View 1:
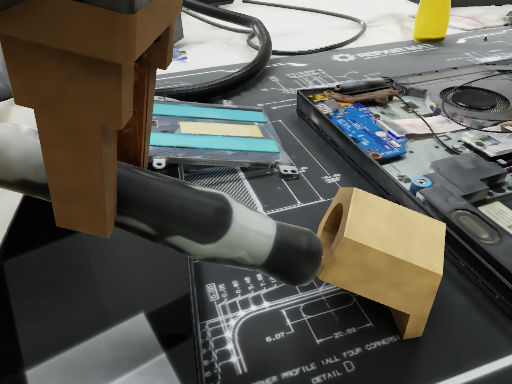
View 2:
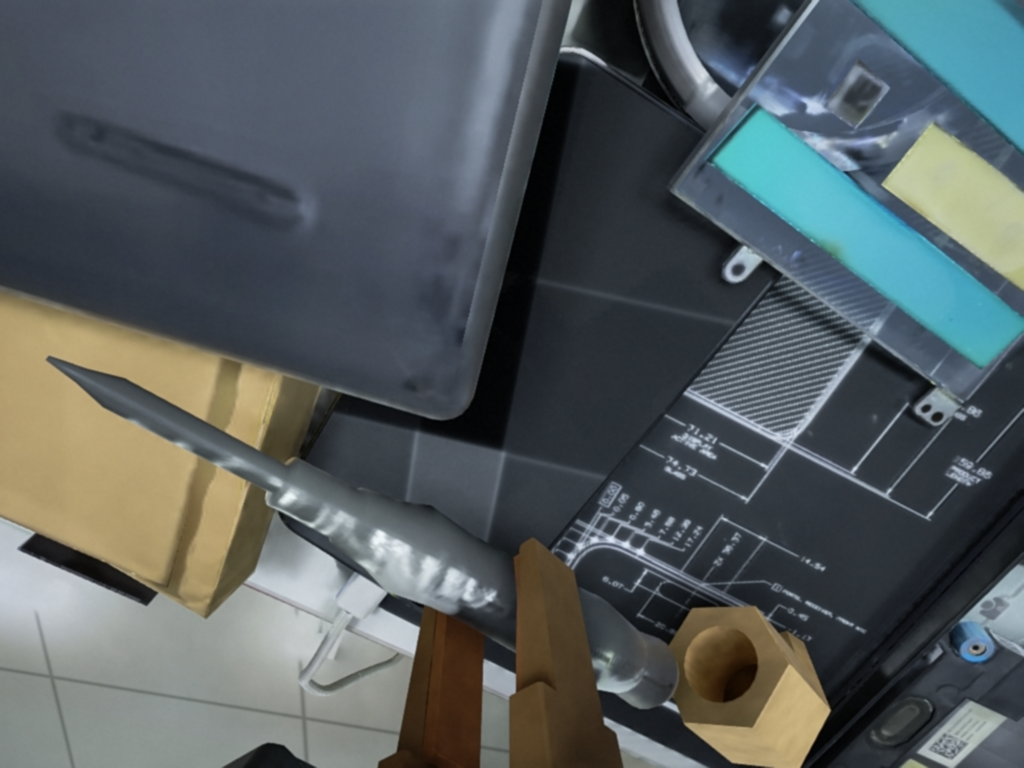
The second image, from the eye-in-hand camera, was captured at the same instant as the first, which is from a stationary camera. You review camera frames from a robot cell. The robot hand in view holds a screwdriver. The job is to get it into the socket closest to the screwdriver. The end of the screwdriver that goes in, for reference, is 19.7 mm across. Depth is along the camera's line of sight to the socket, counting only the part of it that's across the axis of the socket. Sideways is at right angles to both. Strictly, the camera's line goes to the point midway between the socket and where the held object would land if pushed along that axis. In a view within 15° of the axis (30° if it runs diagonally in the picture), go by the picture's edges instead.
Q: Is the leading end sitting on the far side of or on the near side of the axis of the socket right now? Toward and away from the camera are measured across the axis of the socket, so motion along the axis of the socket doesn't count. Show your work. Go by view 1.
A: View 1: leading end at [311, 261], socket at [329, 230]
View 2: leading end at [654, 675], socket at [719, 662]
Let g be the gap along the axis, d the offset away from view 1's camera, and s the offset downward in view 1
s ≈ 11.9 mm
In view 1 it looks 1.7 mm out along the axis: 0.97 g + 0.25 d - 0.01 s = 1.7
In view 2 it looks 15.2 mm across the axis (down is positive): -0.97 d + 0.25 s = 15.2
Solving: g = 5.1 mm, d = -12.6 mm
So: near side

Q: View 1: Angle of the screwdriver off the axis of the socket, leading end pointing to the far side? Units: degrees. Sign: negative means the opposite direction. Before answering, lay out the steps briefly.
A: Leading end at [311, 261]
50 mm back along its center line: [157, 207]
If it were straight, that would be at [161, 203]
The difference has a component of 3.9 px to the near side
At about 0.59 px/mm, that's 3.9 / 0.59 = 6.6 mm
Its tail end leans asin(6.6 / 50) = 8° that way, so its leading end points to the far side
So: 8

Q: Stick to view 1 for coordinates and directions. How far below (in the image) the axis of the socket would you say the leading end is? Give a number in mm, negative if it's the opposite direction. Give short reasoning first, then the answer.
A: Leading end at [311, 261], socket at [329, 230]
Gap along the axis ≈ 5.1 mm
Pushed straight in, it lands at [326, 267]
Its miss has a component of 36.0 px toward the bottom of the picture
Scale that way ≈ 3.03 px/mm
Offset = 36.0 / 3.03 = 11.9 mm
So: 11.9
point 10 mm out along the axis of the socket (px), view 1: [303, 219]
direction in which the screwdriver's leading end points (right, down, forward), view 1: [0.92, 0.35, 0.18]
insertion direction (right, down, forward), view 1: [0.93, 0.37, 0.04]
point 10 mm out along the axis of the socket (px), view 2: [704, 647]
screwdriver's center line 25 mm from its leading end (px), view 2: [601, 648]
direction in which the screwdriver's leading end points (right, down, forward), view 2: [0.66, 0.52, 0.54]
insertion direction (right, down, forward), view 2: [0.57, 0.62, 0.53]
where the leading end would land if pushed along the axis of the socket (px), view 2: [662, 682]

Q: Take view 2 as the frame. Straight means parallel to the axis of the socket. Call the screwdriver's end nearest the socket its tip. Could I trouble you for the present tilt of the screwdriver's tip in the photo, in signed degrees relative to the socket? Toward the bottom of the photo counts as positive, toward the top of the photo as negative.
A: -8°

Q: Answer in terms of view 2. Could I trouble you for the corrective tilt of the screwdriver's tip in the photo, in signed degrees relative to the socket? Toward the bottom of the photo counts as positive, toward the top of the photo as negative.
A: +8°
